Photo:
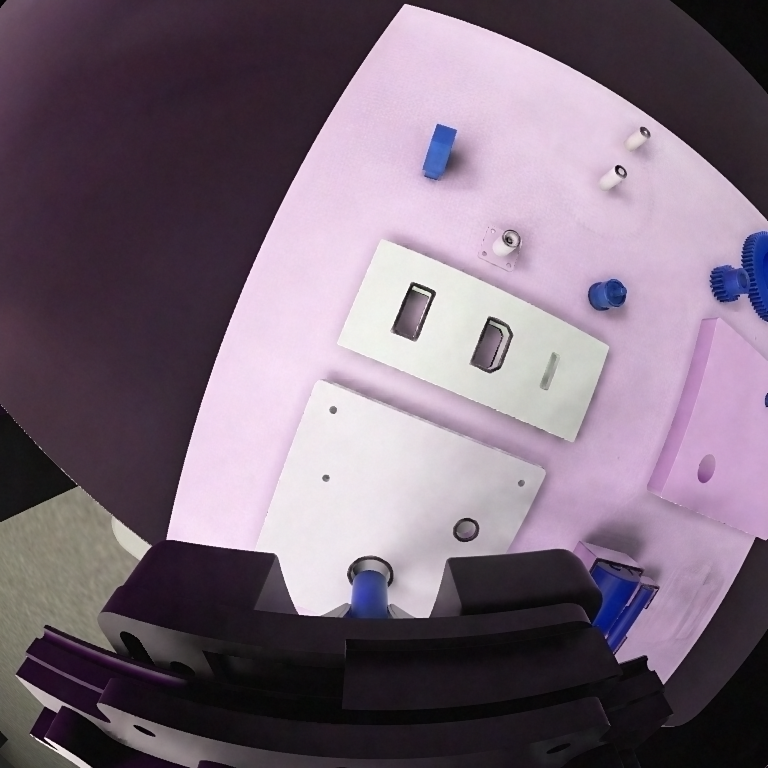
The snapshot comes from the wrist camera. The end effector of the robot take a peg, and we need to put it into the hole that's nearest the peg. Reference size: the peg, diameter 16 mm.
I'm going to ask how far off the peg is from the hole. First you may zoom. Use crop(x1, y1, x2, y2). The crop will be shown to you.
crop(310, 520, 410, 620)
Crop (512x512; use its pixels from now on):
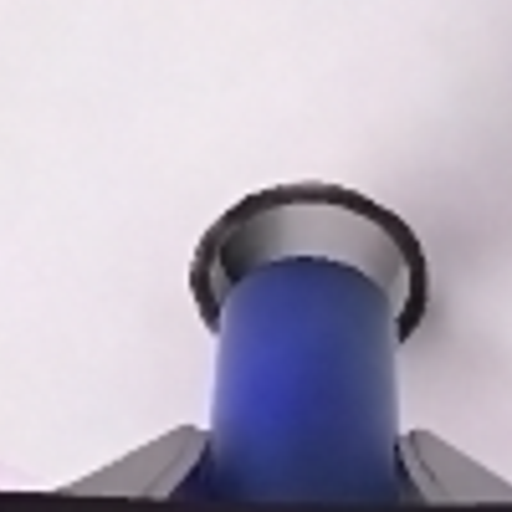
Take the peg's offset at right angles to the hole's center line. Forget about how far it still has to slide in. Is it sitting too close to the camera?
No
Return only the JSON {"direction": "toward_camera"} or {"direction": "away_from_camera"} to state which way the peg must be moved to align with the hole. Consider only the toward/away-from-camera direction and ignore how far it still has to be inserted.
{"direction": "toward_camera"}
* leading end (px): x=307, y=325
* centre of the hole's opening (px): x=309, y=285
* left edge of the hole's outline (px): x=210, y=281
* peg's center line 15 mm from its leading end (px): x=305, y=419
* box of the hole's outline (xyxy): [211, 202, 408, 362]
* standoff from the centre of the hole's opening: 3.7 mm
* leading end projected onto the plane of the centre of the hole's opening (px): x=308, y=304
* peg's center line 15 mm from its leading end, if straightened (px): x=304, y=419
